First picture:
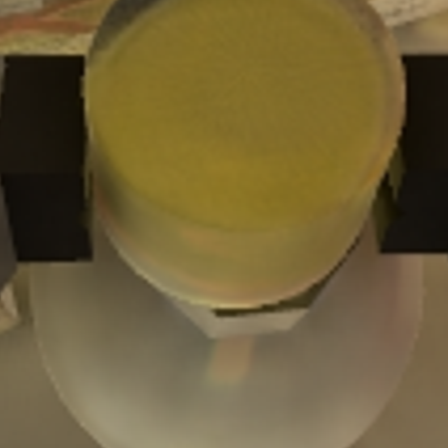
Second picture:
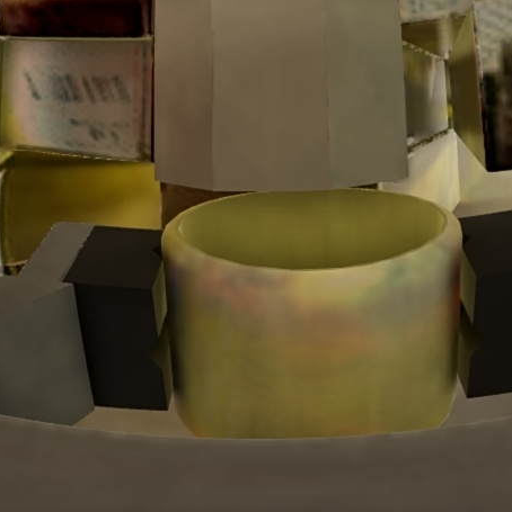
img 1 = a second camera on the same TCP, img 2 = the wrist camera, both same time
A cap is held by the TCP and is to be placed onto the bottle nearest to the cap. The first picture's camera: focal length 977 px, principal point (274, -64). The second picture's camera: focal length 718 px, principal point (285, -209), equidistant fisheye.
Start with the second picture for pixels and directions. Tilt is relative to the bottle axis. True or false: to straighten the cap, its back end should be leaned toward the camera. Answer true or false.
true
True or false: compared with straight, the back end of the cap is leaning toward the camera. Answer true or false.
false
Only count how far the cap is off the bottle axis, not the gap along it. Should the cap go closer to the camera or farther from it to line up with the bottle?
Closer
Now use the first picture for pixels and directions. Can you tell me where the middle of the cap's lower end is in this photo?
(232, 171)
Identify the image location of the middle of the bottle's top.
(253, 204)
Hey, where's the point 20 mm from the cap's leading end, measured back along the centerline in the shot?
(243, 92)
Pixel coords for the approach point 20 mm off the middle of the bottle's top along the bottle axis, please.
(267, 161)
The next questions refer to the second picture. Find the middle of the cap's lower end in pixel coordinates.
(311, 222)
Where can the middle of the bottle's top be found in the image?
(284, 178)
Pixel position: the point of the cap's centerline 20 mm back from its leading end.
(314, 367)
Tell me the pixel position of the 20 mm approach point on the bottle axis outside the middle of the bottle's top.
(288, 343)
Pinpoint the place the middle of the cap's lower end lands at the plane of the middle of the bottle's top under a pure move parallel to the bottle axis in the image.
(309, 175)
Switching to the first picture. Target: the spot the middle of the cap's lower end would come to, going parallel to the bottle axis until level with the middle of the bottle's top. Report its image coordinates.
(230, 183)
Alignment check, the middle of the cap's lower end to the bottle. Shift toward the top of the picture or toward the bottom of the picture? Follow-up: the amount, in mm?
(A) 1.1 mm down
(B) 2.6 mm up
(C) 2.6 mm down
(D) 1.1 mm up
C
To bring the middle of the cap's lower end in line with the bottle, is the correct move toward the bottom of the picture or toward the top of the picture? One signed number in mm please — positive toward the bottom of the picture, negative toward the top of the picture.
2.6
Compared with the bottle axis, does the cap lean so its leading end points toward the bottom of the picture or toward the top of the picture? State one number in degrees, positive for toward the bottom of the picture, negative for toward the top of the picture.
9
